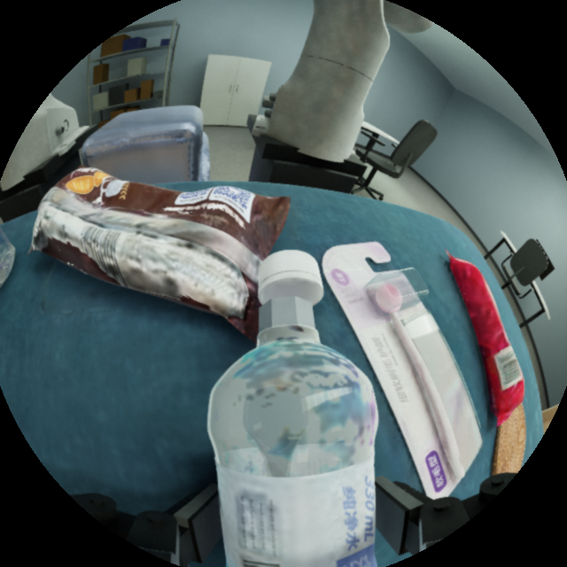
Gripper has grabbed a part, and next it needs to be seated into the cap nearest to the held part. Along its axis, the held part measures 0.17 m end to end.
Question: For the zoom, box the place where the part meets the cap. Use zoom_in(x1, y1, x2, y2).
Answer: zoom_in(120, 220, 400, 500)
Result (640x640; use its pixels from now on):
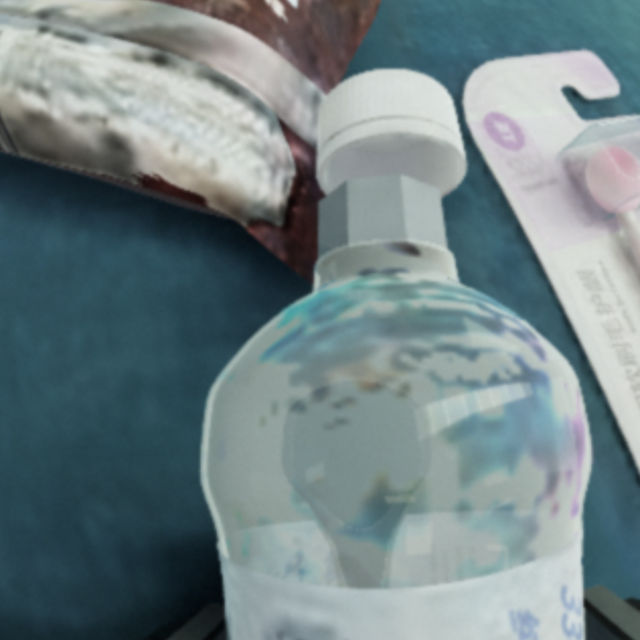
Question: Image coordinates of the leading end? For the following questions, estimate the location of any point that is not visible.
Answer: [381, 207]
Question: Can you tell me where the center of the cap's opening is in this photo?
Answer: [392, 177]
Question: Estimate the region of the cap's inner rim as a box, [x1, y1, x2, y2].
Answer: [323, 136, 460, 209]
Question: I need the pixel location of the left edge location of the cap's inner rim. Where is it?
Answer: [324, 182]
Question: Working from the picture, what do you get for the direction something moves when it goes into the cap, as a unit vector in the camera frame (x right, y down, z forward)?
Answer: [-0.06, -0.81, 0.58]
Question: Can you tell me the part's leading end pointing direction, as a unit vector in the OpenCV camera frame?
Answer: [-0.05, -0.81, 0.59]
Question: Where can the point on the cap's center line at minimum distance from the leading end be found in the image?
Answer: [394, 202]
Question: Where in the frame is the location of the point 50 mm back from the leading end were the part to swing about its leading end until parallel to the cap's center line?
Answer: [400, 472]
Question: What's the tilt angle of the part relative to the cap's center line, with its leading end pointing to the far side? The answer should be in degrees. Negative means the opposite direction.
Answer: 1
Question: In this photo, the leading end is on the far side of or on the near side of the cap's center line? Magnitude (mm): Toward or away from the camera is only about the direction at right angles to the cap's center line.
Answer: far side, 1.5 mm
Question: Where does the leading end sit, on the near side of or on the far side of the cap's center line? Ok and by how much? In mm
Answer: far side, 1.5 mm
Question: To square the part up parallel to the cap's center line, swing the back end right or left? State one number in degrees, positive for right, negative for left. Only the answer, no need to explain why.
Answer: 1
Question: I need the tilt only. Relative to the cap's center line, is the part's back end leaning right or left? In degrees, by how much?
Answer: left, 1°
